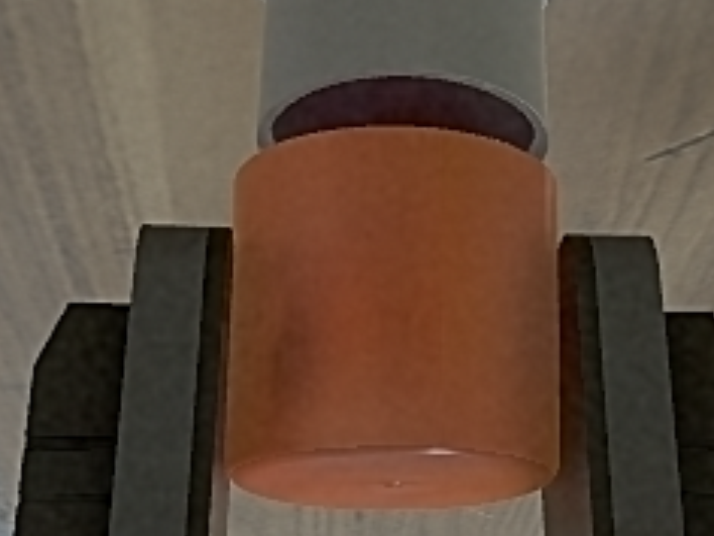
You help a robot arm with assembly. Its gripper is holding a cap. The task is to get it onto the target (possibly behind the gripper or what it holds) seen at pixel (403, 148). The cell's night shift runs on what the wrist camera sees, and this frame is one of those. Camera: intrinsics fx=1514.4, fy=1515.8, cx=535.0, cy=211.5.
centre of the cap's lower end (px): [397, 190]
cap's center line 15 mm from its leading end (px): [394, 362]
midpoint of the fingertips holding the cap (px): [395, 349]
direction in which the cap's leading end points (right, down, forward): [-0.02, -0.94, 0.35]
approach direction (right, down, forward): [-0.03, -0.89, 0.45]
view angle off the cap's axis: 69°
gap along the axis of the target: 3.8 mm
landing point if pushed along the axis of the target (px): [397, 150]

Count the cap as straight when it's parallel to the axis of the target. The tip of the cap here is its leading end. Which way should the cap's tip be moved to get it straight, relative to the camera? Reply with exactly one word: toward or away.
away
